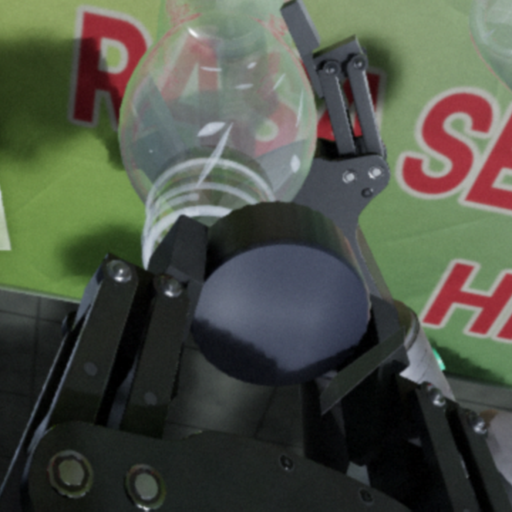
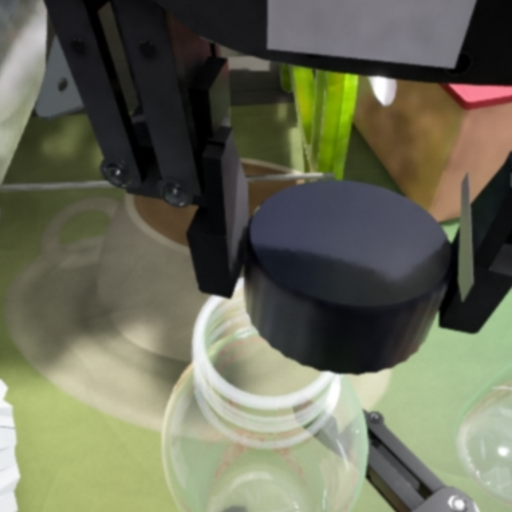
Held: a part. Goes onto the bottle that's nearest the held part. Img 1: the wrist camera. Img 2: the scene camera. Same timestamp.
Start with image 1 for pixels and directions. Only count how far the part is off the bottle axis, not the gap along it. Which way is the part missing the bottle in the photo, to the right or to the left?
It's missing it to the right.
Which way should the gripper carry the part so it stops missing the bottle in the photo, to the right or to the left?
It should carry it to the left.
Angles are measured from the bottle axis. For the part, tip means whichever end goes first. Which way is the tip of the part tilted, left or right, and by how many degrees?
Left, 4 degrees
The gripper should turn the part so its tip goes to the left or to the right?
So the tip goes to the right.
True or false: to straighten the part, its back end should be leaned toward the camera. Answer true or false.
false
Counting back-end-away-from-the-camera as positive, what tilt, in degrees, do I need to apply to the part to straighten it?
8 degrees
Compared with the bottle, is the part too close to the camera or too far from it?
Too close
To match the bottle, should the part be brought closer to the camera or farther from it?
Farther
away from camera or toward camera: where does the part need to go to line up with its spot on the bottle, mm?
away from camera, 1 mm
